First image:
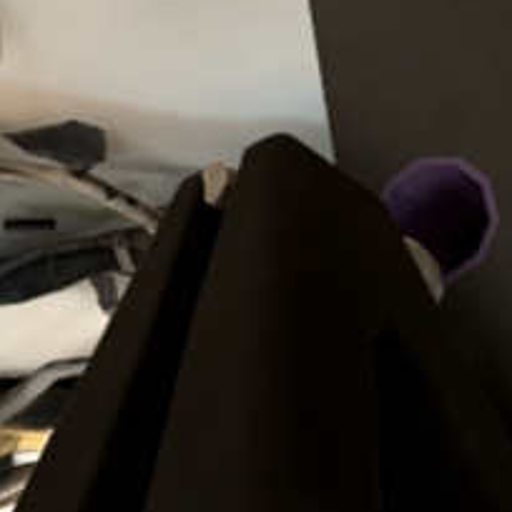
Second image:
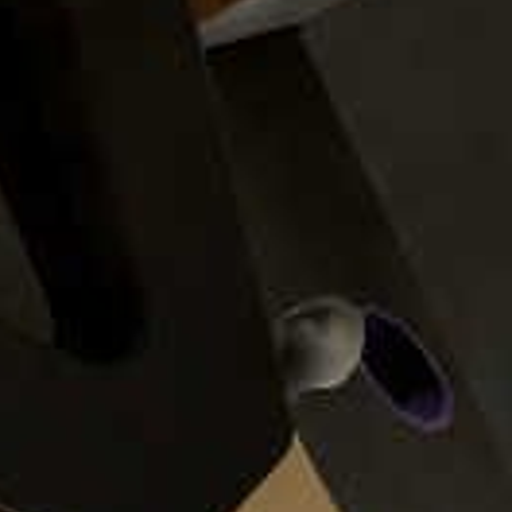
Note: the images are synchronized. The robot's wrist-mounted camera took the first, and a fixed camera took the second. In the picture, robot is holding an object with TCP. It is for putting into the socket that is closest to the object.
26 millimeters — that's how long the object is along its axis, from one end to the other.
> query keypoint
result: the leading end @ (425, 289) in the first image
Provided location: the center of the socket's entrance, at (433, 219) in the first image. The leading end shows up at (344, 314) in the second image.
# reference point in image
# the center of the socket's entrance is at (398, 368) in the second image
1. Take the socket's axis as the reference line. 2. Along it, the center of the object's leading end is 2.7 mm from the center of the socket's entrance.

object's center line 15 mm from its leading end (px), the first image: (311, 234)
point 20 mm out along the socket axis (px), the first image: (324, 152)
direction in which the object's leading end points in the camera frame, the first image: [0.68, 0.44, 0.58]
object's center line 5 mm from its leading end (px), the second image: (306, 356)
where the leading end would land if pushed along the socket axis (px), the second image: (370, 296)
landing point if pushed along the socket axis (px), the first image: (438, 295)

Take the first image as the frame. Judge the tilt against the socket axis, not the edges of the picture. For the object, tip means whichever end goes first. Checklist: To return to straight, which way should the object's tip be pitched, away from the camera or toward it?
The tip should be pitched 12° away from the camera.

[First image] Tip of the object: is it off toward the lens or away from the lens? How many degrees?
Toward the lens, 12°

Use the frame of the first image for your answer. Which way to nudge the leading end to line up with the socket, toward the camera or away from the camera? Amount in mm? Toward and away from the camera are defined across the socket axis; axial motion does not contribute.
away, 3.9 mm

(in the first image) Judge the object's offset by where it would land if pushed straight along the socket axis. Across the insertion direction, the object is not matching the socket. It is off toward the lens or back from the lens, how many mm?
Toward the lens, 3.9 mm.

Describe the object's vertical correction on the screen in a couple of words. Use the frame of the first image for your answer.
Move it up

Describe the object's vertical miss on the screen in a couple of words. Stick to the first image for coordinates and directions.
Too far down

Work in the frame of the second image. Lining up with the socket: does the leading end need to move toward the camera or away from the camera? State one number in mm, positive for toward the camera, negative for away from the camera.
-3.5

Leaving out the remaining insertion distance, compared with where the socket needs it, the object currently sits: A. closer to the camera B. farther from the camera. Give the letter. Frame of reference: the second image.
A
